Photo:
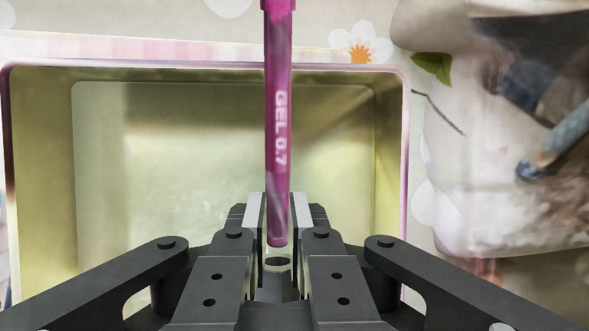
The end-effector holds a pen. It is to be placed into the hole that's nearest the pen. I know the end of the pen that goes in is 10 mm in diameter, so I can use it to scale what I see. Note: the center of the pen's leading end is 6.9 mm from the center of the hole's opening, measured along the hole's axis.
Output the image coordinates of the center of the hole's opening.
[277, 261]
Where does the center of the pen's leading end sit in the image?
[277, 243]
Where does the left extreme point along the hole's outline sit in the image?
[262, 261]
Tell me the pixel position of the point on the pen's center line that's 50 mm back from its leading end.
[278, 128]
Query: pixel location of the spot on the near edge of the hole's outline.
[277, 266]
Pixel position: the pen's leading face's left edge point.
[266, 244]
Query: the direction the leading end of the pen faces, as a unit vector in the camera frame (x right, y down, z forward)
[-0.02, 0.95, 0.32]
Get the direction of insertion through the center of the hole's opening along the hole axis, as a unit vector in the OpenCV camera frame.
[0.00, 1.00, 0.08]
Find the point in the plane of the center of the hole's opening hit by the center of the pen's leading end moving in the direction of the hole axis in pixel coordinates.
[277, 259]
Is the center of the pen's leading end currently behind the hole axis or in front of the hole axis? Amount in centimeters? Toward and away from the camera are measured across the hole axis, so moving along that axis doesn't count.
behind, 0.2 cm
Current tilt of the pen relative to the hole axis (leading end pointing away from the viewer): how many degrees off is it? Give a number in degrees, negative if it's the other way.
14
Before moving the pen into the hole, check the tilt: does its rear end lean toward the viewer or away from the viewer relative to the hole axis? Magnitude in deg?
toward, 14°
